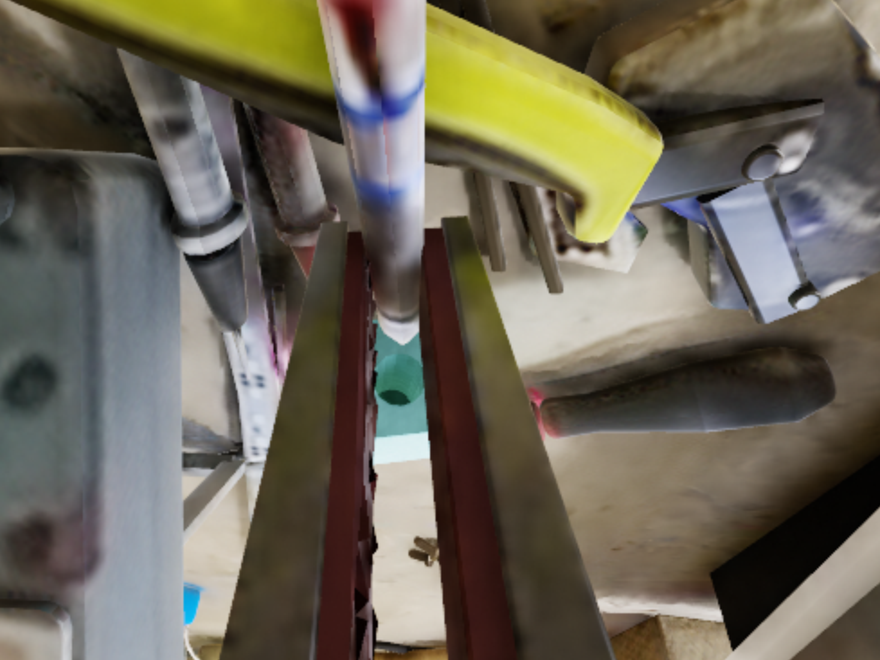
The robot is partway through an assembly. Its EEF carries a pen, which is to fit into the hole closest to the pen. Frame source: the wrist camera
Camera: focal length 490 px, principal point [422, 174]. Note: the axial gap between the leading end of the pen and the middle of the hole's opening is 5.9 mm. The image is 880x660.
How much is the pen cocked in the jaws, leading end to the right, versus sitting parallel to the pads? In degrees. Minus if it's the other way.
2
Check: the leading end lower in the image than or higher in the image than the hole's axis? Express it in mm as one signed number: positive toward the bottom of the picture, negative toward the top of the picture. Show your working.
Leading end at [403, 340], hole at [399, 378]
Gap along the axis ≈ 5.9 mm
Pushed straight in, it lands at [401, 349]
Its miss has a component of 29.9 px toward the top of the picture
Scale that way ≈ 5.43 px/mm
Offset = 29.9 / 5.43 = 5.5 mm
So: -5.5
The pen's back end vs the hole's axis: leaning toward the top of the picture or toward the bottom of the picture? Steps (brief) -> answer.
Leading end at [403, 340]
50 mm back along its center line: [389, 181]
If it were straight, that would be at [434, 194]
The difference has a component of 12.0 px toward the top of the picture
At about 8.12 px/mm, that's 12.0 / 8.12 = 1.5 mm
Its back end leans asin(1.5 / 50) = 2° that way, so its leading end points toward the bottom of the picture
So: up
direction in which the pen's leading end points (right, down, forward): [0.00, 0.60, 0.80]
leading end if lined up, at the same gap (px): [401, 371]
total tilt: 6 degrees
